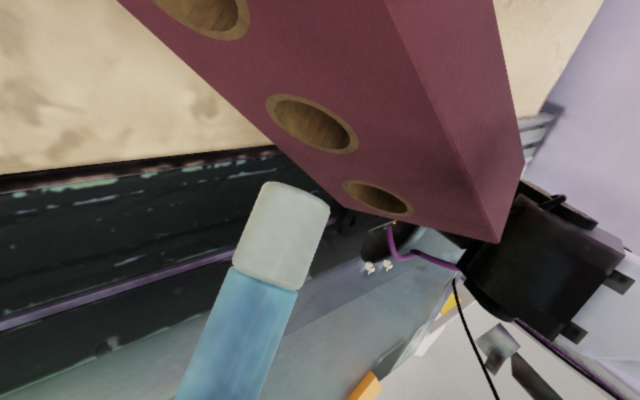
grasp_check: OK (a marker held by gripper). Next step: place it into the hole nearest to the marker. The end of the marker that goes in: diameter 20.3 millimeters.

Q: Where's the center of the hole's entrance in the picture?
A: (311, 126)
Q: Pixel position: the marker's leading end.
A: (298, 193)
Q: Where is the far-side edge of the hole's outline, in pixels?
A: (305, 140)
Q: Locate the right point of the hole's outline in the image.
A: (348, 145)
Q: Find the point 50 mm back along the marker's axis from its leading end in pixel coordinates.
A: (228, 368)
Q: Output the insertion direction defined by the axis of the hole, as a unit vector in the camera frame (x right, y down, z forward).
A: [0.41, -0.88, 0.24]
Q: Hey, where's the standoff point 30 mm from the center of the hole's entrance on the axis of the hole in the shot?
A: (263, 222)
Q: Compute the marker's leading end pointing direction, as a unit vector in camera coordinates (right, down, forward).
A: [0.36, -0.92, 0.16]
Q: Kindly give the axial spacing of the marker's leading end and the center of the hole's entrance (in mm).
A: 18 mm
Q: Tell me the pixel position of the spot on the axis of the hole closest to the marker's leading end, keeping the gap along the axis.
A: (284, 181)
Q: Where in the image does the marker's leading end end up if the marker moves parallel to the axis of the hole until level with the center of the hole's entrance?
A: (324, 141)
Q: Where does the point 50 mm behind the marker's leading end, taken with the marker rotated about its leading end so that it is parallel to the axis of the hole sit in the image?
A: (215, 368)
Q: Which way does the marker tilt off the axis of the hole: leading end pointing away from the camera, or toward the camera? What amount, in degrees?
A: Toward, 4 deg
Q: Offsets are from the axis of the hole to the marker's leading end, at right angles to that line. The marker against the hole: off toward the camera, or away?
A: away
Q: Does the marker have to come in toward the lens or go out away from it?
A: in
